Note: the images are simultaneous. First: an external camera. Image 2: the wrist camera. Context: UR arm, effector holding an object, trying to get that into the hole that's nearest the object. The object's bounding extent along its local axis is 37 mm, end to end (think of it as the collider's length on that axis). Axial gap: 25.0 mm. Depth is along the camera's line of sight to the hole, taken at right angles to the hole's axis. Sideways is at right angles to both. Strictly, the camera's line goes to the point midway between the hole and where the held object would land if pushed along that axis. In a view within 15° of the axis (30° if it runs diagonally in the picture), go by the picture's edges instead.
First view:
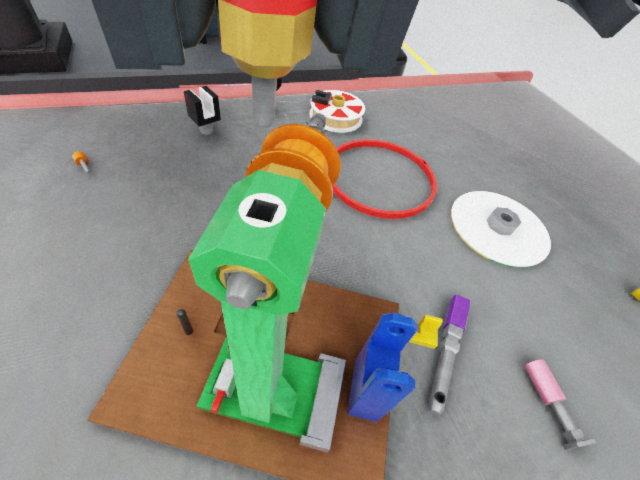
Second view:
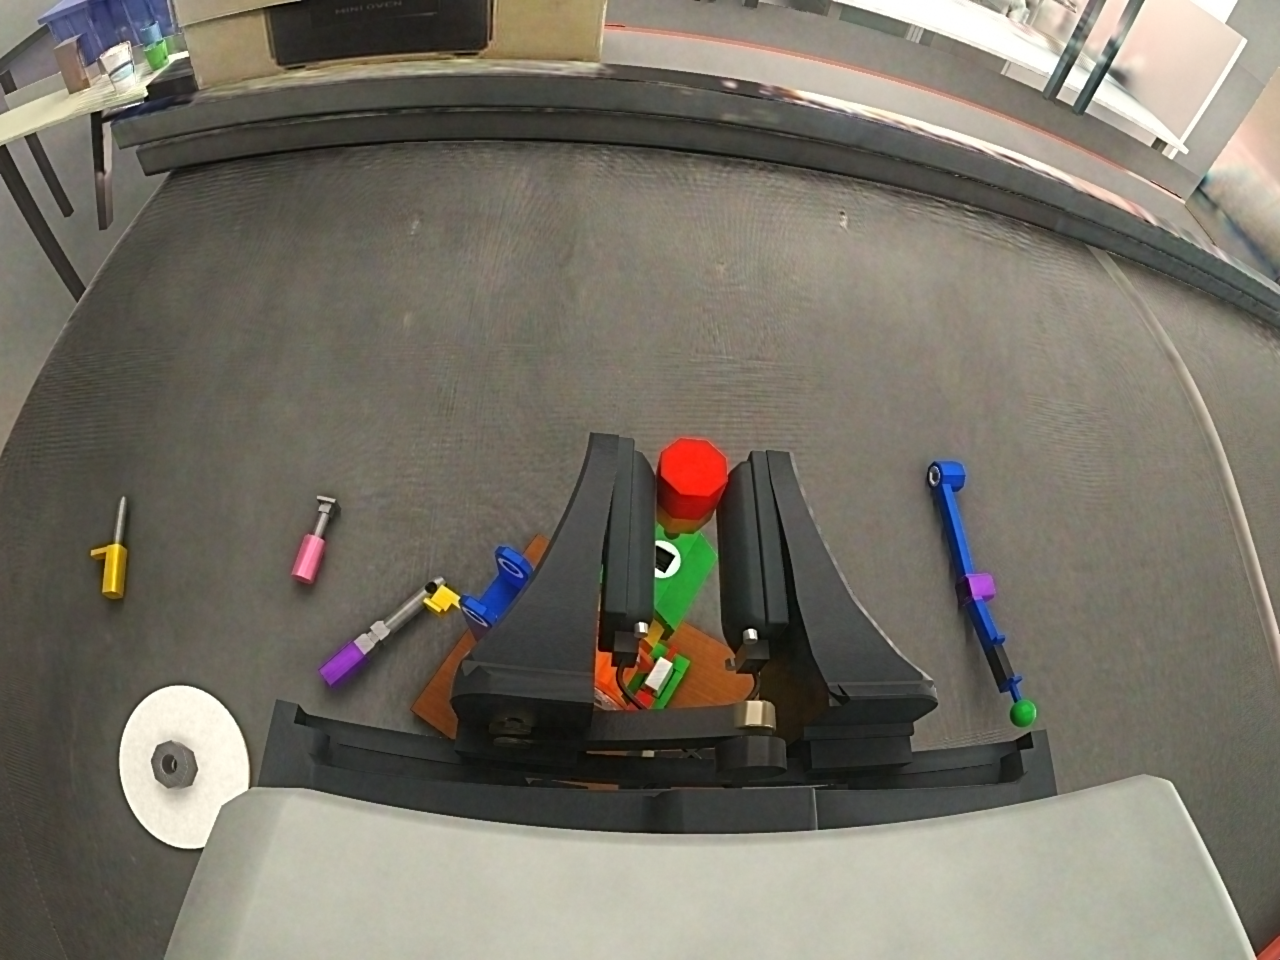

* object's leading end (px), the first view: [263, 124]
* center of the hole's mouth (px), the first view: [262, 209]
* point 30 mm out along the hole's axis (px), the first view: [261, 110]
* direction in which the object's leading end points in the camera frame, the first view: [-0.15, 0.60, 0.79]
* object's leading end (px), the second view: [671, 534]
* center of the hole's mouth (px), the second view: [660, 558]
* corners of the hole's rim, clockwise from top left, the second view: [657, 545], [674, 556], [664, 572], [646, 561]
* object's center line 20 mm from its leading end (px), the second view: [682, 501]
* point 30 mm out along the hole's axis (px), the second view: [677, 519]
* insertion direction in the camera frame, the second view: [-0.12, 0.49, 0.86]
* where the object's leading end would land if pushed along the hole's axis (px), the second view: [657, 566]
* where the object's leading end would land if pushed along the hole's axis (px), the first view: [264, 202]
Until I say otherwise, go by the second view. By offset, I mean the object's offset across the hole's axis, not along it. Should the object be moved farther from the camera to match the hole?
Yes
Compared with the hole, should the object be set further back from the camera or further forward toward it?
Further back
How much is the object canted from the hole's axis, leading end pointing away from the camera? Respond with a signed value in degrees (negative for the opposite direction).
-1.2
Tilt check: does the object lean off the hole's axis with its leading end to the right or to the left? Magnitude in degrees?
1.6° right
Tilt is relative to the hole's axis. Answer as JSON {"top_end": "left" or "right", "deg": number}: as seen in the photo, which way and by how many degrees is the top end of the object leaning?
{"top_end": "left", "deg": 1.6}
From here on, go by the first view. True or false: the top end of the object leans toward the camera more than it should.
True
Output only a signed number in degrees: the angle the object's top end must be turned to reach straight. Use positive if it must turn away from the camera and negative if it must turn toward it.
1.5
